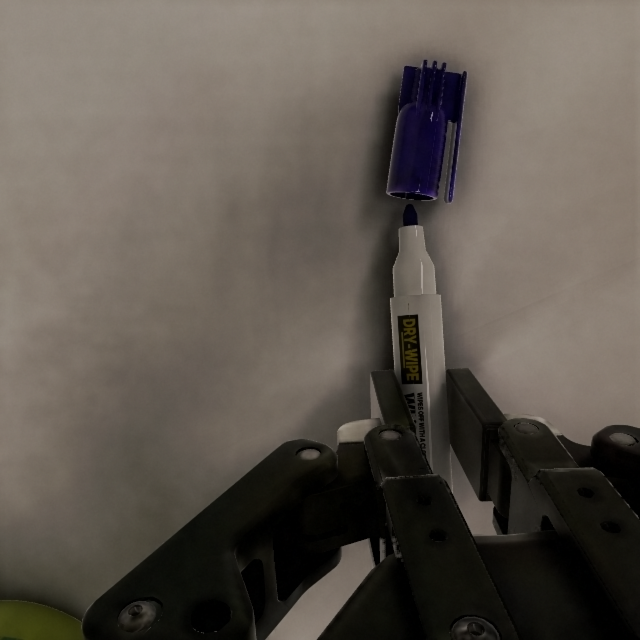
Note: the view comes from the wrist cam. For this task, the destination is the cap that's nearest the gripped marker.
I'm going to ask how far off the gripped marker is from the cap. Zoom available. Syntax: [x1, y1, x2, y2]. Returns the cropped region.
[350, 170, 480, 300]
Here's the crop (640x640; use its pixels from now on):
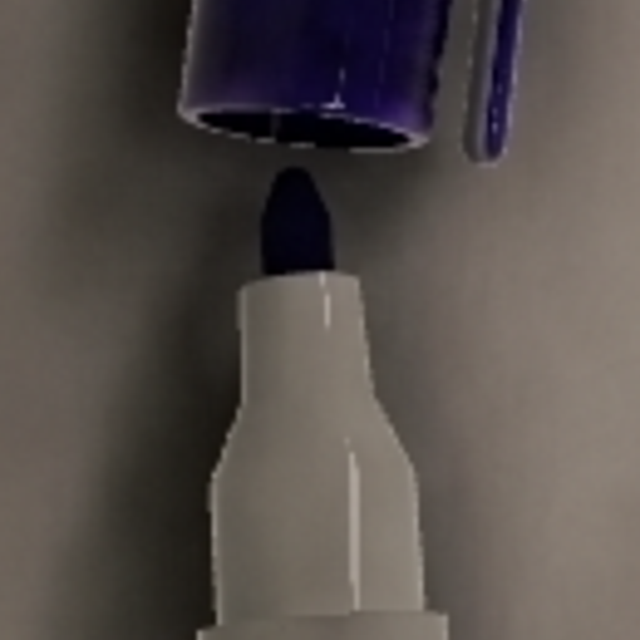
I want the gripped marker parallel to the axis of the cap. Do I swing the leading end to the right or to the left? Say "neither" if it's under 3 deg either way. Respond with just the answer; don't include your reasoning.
Right
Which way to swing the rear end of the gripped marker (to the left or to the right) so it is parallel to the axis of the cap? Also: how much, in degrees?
Left, 12 deg
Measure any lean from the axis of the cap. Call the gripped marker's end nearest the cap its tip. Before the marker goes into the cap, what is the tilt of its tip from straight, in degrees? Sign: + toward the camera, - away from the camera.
-6°
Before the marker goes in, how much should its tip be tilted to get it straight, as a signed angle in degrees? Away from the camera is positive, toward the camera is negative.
-6°
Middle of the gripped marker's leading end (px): (291, 165)
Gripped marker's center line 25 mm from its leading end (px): (317, 568)
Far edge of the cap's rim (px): (301, 143)
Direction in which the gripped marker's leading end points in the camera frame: [-0.05, -1.00, 0.05]
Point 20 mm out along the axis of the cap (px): (257, 451)
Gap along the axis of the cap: 2.3 mm
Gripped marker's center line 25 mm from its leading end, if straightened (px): (234, 567)
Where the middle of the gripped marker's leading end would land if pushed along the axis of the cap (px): (297, 127)
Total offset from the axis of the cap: 0.4 mm
